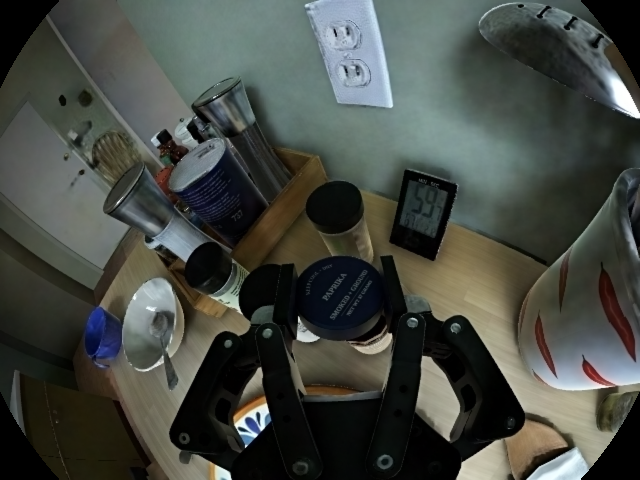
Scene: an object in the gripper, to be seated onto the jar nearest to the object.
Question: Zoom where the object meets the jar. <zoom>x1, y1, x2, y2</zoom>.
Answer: <zoom>270, 230, 440, 400</zoom>
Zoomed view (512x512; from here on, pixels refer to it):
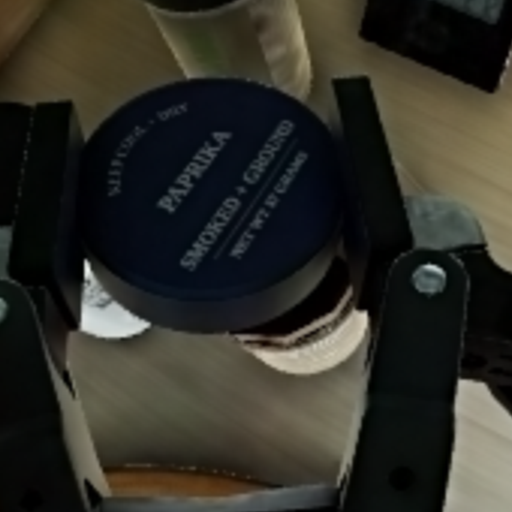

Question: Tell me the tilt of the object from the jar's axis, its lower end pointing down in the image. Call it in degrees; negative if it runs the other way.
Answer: 16

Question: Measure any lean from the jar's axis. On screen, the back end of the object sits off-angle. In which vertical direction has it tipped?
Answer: Up

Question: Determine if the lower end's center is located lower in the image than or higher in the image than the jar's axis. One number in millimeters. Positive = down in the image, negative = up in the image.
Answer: 0.8

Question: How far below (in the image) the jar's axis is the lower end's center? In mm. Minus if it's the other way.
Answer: 0.8

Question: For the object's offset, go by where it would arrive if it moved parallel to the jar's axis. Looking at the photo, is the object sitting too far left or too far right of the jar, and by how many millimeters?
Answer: Too far left, 7.0 mm

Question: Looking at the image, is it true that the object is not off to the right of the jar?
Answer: Yes

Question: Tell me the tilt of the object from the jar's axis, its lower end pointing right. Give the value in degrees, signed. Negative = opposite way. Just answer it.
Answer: -10

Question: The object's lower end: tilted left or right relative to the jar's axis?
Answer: left

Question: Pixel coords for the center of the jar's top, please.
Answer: (266, 240)

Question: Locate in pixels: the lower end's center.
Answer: (210, 215)

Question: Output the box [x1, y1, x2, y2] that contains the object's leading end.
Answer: [81, 117, 341, 334]

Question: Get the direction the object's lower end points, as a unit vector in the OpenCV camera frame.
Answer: [0.12, 0.74, 0.66]

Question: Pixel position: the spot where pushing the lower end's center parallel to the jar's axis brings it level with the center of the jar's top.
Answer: (235, 246)

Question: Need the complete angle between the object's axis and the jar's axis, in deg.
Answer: 19

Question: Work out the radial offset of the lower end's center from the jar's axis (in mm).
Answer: 7.1
